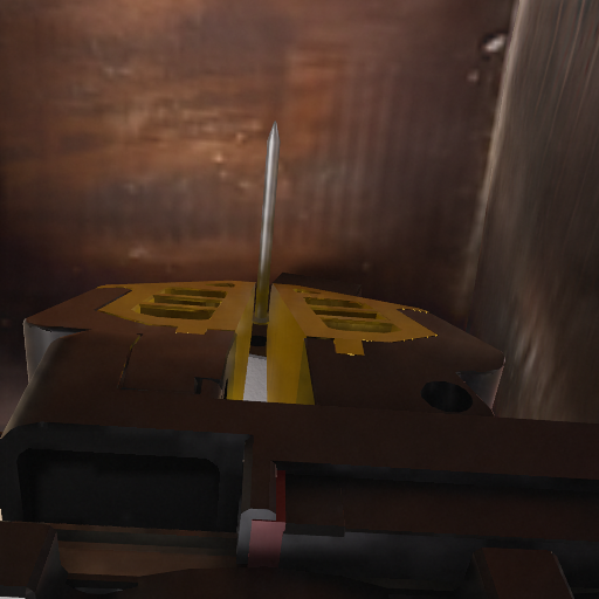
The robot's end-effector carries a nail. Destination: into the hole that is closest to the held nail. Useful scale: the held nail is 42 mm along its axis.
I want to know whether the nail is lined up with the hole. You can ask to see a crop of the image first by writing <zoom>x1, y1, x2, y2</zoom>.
<zoom>100, 130, 370, 400</zoom>
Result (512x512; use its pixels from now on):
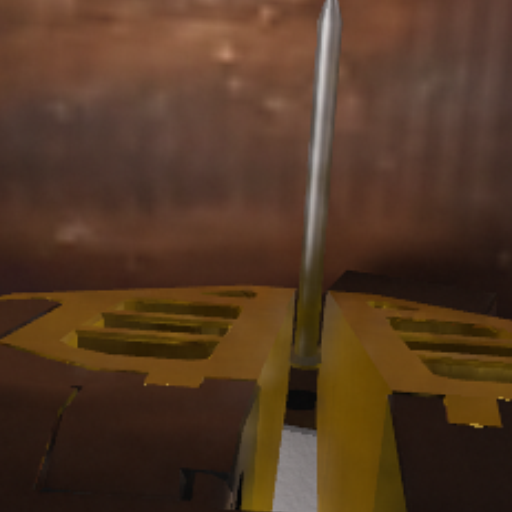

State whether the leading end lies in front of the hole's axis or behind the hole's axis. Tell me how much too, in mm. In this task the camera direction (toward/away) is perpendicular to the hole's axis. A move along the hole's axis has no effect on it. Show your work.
Leading end at [305, 358], hole at [298, 399]
Gap along the axis ≈ 7.5 mm
Pushed straight in, it lands at [301, 419]
Its miss has a component of 19.6 px toward the viewer
Scale that way ≈ 3.52 px/mm
Offset = 19.6 / 3.52 = 5.6 mm
So: 5.6 mm in front

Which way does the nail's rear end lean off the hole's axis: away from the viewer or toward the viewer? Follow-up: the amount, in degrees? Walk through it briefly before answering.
Leading end at [305, 358]
30 mm back along its center line: [324, 101]
If it were straight, that would be at [323, 92]
The difference has a component of 6.2 px toward the viewer
At about 1.86 px/mm, that's 6.2 / 1.86 = 3.3 mm
Its rear end leans asin(3.3 / 30) = 6° that way, so its leading end points away from the viewer
So: 6 deg toward
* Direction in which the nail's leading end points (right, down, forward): [-0.09, 0.89, 0.45]
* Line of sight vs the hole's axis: 66 deg
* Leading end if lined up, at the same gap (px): [302, 340]
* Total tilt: 6 deg
